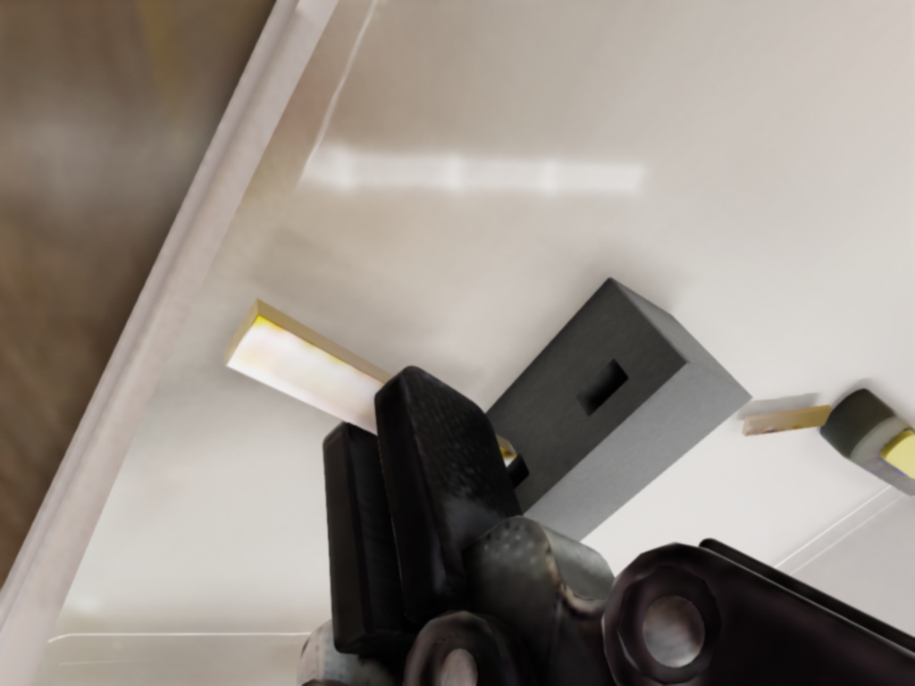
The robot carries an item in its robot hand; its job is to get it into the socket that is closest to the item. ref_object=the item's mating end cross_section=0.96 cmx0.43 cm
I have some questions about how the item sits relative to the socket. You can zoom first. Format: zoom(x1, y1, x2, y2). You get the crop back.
zoom(420, 420, 540, 540)
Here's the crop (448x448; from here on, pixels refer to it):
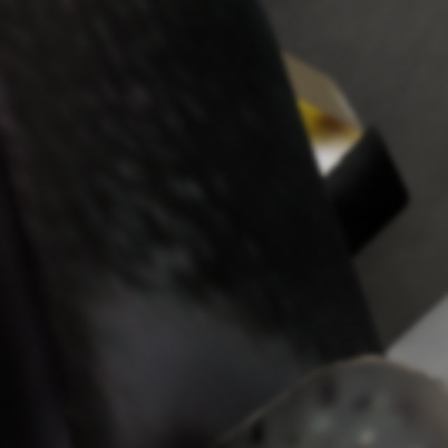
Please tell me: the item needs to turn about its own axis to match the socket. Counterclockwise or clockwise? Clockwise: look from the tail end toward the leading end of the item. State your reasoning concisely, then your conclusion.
Across its leading end, its midline runs from (236, 228) to (355, 109)
Matched to the socket, that would run from (232, 219) to (359, 118)
So it's rolled about 8° counterclockwise
Answer: clockwise
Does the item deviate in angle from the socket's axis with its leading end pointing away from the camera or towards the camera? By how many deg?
away, 4 deg
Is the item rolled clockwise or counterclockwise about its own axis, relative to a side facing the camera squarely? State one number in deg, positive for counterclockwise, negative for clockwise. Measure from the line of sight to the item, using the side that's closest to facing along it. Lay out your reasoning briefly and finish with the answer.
Across its leading end, its midline runs from (236, 228) to (355, 109)
Square to the camera, that would run from (257, 250) to (332, 89)
So it's rolled about 27° clockwise
Answer: -27
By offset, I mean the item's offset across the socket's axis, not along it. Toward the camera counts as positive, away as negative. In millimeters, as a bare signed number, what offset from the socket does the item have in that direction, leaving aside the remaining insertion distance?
1.1
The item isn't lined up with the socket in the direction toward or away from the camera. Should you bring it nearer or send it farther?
Farther
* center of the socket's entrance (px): (332, 220)
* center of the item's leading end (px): (295, 169)
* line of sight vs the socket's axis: 46 deg
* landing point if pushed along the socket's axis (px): (354, 182)
